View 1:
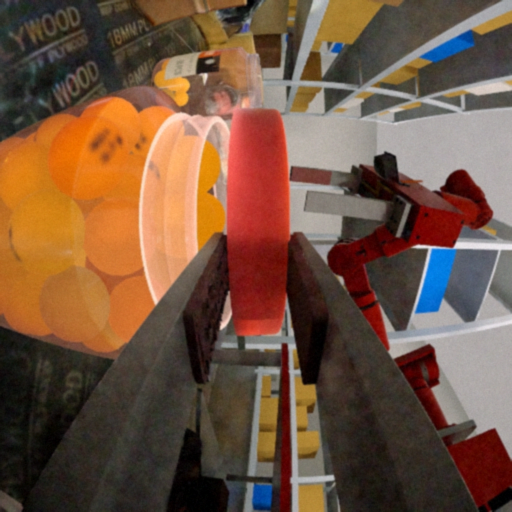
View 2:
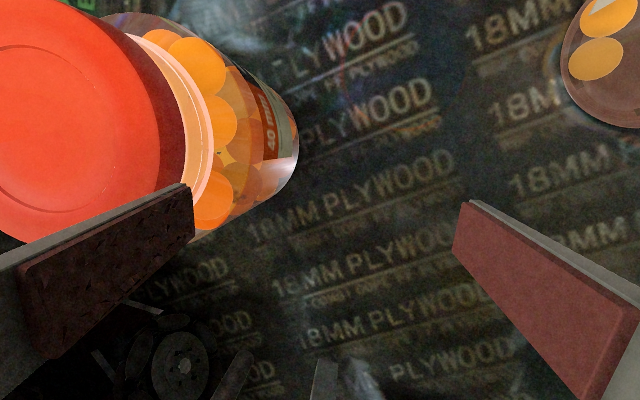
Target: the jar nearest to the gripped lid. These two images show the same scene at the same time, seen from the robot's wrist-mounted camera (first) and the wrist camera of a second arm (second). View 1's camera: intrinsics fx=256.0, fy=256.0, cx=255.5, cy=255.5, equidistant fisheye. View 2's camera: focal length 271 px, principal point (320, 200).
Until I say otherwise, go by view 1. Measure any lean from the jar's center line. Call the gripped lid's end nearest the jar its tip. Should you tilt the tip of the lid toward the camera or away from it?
away
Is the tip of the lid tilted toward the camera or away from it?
toward
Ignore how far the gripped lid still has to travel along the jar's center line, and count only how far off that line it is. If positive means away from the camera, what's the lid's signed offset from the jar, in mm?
-2.2 mm
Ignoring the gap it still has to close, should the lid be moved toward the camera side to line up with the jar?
No
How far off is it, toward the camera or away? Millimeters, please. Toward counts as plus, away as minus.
+2.2 mm
